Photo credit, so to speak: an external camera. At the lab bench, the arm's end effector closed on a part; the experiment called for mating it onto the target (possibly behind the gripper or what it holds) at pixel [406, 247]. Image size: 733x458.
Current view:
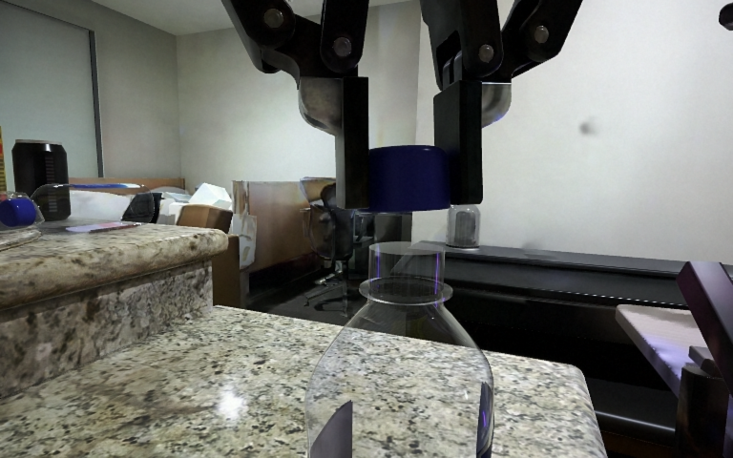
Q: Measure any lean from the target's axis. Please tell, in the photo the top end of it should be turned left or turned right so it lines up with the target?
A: right
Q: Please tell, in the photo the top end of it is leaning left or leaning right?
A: left
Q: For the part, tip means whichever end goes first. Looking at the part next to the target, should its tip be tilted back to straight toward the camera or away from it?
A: Its tip should be tilted back away from the camera.
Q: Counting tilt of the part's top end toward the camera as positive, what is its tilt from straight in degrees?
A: -2°
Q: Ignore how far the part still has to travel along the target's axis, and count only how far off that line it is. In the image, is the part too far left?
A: Yes
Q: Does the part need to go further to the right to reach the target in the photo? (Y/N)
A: Y
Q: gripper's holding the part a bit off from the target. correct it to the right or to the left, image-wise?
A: to the right
